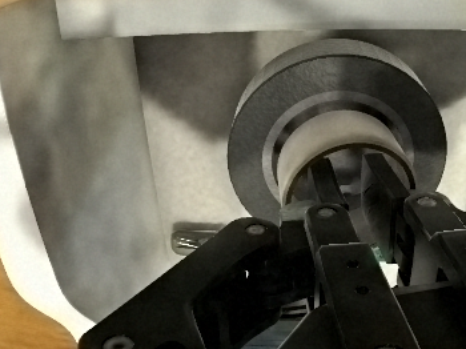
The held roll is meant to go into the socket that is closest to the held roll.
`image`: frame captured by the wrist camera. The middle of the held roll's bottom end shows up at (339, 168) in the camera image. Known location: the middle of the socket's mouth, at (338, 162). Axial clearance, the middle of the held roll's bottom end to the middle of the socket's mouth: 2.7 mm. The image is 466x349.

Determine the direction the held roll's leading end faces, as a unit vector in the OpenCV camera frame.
[-0.02, -0.39, 0.92]

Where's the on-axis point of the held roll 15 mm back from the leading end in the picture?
(347, 189)

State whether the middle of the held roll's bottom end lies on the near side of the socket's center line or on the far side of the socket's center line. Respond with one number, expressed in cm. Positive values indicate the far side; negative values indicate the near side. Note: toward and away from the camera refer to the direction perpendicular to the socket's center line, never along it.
0.07

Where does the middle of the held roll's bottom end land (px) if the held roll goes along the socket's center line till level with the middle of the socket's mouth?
(338, 164)

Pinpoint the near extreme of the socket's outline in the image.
(329, 101)

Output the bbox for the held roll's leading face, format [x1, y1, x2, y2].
[277, 109, 399, 219]

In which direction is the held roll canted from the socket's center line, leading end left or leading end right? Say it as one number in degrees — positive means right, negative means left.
-6

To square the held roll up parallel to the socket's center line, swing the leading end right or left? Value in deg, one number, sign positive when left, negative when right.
-6

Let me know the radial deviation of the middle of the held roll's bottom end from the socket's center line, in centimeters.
0.07
